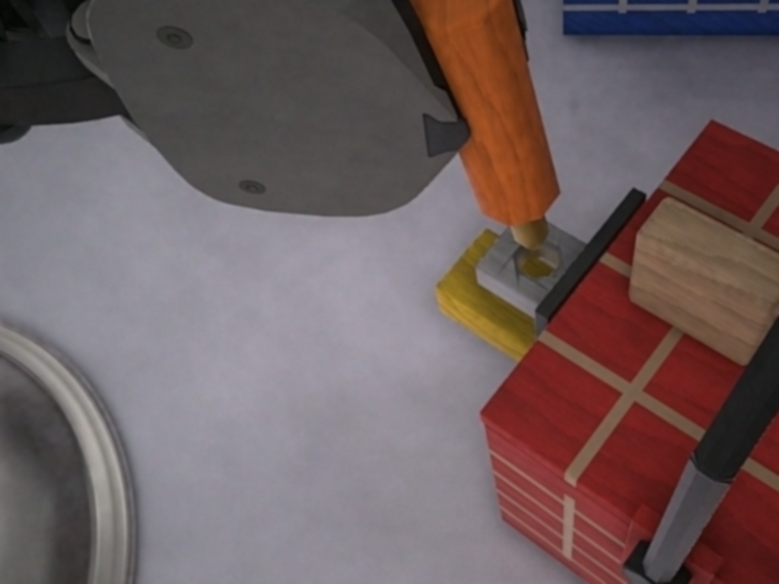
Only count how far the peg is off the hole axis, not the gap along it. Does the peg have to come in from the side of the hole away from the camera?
No
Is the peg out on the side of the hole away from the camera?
No
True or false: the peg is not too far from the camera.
True
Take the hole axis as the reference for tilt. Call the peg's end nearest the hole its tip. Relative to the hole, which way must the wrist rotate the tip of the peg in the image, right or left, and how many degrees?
Left, 9 degrees
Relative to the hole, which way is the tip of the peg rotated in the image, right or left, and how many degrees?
Right, 9 degrees
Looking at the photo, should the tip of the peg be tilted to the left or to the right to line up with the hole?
To the left.
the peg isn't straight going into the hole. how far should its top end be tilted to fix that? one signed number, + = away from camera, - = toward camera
-2°
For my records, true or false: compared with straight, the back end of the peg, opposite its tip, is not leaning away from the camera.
False
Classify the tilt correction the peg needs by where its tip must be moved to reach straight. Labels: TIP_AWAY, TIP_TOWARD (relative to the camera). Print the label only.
TIP_AWAY
